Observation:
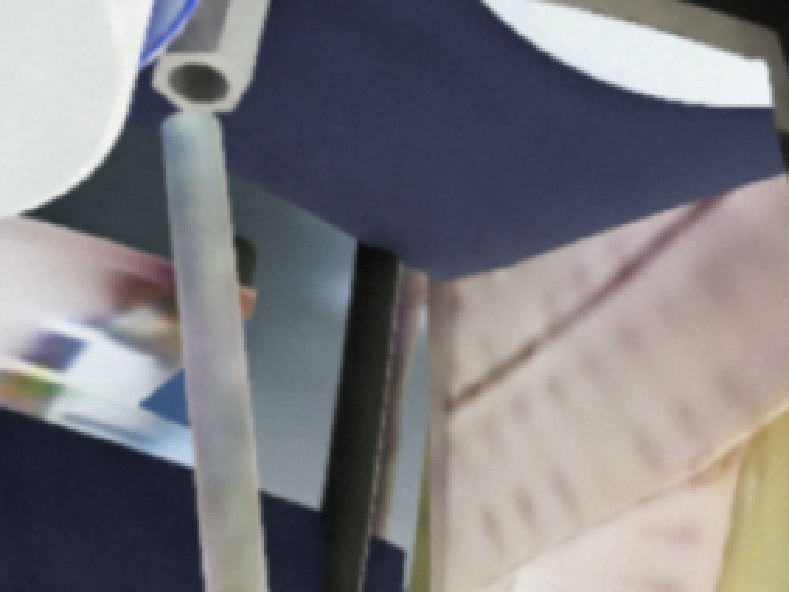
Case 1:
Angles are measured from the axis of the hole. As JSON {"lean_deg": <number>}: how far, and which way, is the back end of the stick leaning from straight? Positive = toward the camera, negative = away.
{"lean_deg": -11}
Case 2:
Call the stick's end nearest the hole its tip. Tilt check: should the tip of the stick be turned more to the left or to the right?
right
